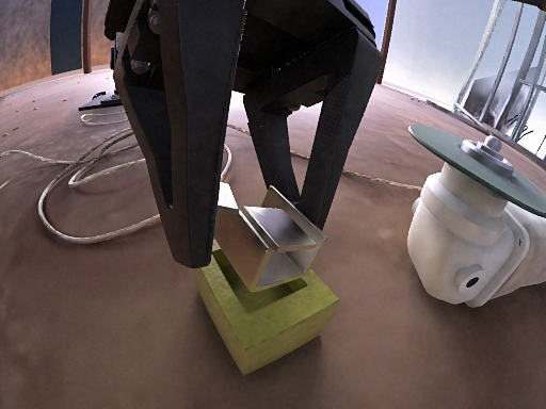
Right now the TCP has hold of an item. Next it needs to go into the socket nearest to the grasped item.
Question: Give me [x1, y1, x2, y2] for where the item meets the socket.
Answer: [160, 130, 400, 370]
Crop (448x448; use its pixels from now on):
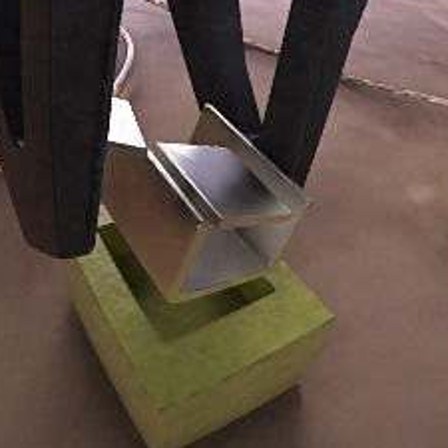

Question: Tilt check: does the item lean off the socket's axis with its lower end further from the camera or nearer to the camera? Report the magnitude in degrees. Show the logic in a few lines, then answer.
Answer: If it were straight, the item would be seen about 44° from end-on
It's seen about 52° from end-on
Its upper end leans 52 - 44 = 8° further from the camera, so its lower end points nearer to the camera
Answer: 8 degrees nearer

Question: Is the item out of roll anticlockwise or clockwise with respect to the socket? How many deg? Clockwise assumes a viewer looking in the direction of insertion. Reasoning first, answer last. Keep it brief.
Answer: Across its lower end, its midline runs from [135, 176] to [223, 290]
Matched to the socket, that would run from [138, 176] to [219, 291]
So it's rolled about 3° anticlockwise
Answer: 3 degrees anticlockwise

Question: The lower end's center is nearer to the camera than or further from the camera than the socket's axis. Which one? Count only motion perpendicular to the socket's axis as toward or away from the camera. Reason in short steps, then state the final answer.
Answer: Lower end at [174, 228], socket at [181, 259]
Gap along the axis ≈ 13.7 mm
Pushed straight in, it lands at [170, 273]
Its miss has a component of 14.5 px nearer to the camera
Scale that way ≈ 3.62 px/mm
Offset = 14.5 / 3.62 = 4.0 mm
Answer: nearer

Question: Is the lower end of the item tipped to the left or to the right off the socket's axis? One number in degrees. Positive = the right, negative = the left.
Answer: -14

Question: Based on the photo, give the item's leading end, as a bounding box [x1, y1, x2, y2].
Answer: [83, 172, 270, 308]

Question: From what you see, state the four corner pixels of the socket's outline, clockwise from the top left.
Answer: [94, 227], [196, 195], [276, 290], [162, 343]

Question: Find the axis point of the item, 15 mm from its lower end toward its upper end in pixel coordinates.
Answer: [202, 164]

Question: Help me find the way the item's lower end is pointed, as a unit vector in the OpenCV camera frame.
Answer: [-0.35, 0.83, 0.43]

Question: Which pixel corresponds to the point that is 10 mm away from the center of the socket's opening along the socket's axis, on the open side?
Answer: [185, 228]

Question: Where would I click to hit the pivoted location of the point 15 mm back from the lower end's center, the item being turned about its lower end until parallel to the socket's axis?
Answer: [180, 166]
